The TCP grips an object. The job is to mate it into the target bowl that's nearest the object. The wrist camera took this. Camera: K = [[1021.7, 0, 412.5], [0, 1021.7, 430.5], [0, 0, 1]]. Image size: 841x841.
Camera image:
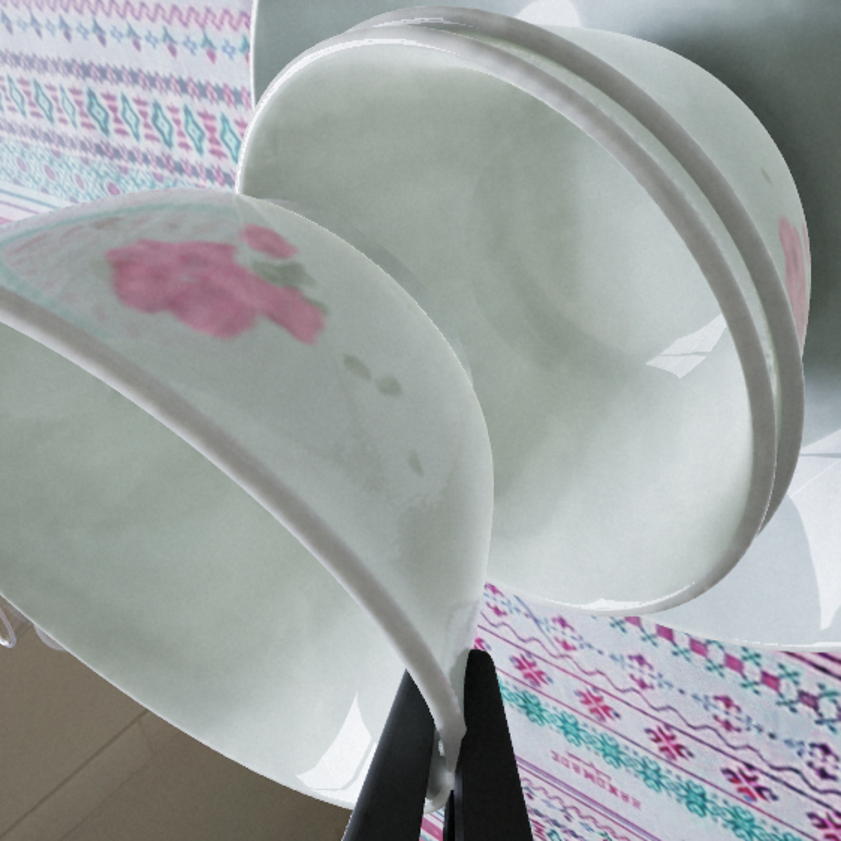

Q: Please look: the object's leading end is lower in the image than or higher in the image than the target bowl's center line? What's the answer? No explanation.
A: higher
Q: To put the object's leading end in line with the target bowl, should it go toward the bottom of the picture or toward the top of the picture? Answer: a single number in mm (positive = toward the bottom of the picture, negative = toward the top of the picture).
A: 16.1
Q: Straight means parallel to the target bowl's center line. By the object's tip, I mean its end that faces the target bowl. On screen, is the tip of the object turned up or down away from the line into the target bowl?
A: up
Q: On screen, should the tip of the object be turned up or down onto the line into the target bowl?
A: down
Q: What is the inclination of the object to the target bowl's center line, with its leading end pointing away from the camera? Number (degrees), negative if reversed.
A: 1.3
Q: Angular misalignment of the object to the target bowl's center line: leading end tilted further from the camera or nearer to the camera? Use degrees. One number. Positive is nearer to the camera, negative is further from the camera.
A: -1.3
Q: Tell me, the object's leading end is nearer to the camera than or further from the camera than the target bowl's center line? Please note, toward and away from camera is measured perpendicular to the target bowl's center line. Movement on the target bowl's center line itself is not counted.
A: further
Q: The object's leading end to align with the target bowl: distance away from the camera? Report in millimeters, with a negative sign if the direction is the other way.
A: -9.0
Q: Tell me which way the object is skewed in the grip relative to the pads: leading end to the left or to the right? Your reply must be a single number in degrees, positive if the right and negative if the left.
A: 24.2
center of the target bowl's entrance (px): (459, 360)
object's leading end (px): (331, 336)
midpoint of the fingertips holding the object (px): (449, 665)
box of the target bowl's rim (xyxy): [242, 50, 748, 599]
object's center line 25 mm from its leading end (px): (242, 439)
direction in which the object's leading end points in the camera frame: [0.50, -0.68, 0.53]
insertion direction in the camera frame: [0.64, -0.55, 0.54]
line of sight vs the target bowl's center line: 52.9°
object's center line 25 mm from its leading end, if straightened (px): (219, 418)
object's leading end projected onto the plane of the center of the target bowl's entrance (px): (376, 304)
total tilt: 10.8°
